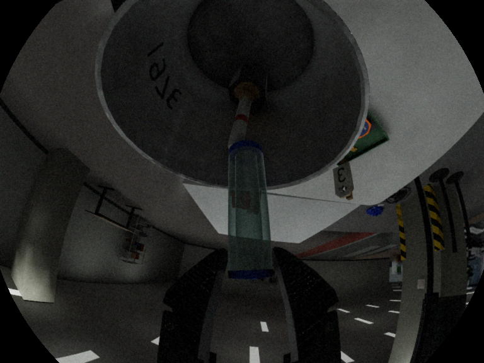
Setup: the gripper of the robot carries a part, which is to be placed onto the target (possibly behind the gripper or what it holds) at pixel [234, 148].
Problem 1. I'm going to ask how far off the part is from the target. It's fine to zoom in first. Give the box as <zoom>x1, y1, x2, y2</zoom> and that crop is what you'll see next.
<zoom>210, 110, 310, 210</zoom>
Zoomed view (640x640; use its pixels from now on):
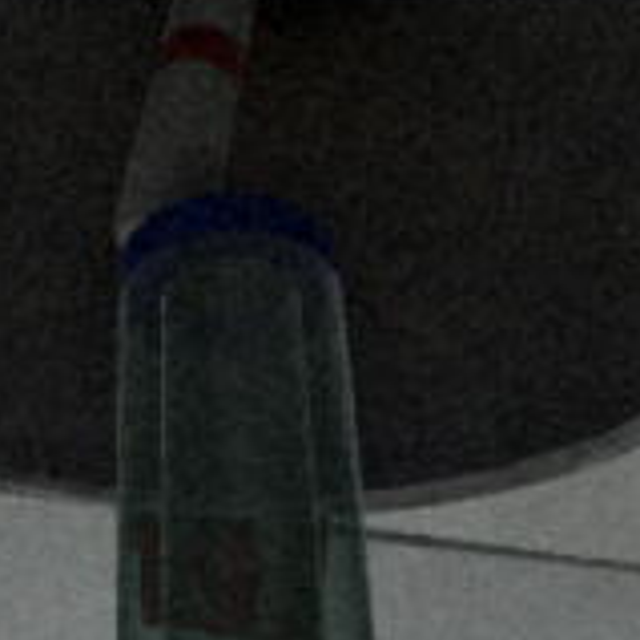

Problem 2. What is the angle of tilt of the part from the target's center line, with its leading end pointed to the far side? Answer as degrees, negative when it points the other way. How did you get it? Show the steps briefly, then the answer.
If it were straight, the part would be seen about 53° from end-on
It's seen about 52° from end-on
Its tail end leans 53 - 52 = 1° to the near side, so its leading end points to the far side
So: 1

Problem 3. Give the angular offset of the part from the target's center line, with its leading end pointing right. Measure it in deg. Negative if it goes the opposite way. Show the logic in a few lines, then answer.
Leading end at (229, 262)
30 mm back along its center line: (238, 471)
If it were straight, that would be at (192, 469)
The difference has a component of 44.7 px right
At about 8.69 px/mm, that's 44.7 / 8.69 = 5.1 mm
Its tail end leans asin(5.1 / 30) = 10° that way, so its leading end points left
So: -10

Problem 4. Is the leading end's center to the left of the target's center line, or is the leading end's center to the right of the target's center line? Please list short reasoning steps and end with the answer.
Leading end at (229, 262), target at (158, 245)
Gap along the axis ≈ 3.0 mm
Pushed straight on, it lands at (232, 245)
Its miss has a component of 71.8 px right
Scale that way ≈ 7.63 px/mm
Offset = 71.8 / 7.63 = 9.4 mm
So: right

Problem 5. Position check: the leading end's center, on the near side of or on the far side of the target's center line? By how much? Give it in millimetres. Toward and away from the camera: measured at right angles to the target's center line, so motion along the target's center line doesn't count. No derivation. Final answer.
near side, 3.2 mm
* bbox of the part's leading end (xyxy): [120, 190, 337, 325]
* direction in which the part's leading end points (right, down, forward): [-0.02, -0.88, 0.47]
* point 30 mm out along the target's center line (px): (115, 444)
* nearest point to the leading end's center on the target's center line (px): (154, 263)
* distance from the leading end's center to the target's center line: 9.9 mm
